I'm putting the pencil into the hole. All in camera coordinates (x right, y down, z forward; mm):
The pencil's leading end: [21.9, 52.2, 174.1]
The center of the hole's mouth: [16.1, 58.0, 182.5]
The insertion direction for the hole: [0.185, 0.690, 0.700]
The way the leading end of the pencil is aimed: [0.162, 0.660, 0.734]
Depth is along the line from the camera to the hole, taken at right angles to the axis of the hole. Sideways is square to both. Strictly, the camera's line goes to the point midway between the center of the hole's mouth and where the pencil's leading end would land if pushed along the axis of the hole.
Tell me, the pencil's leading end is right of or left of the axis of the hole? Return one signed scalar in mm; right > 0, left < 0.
7.3
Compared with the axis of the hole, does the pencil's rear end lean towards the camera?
Yes
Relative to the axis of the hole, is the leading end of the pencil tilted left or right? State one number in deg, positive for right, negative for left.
-1
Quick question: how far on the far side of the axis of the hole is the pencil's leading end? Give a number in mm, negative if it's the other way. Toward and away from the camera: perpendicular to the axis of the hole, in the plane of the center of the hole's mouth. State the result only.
-2.9
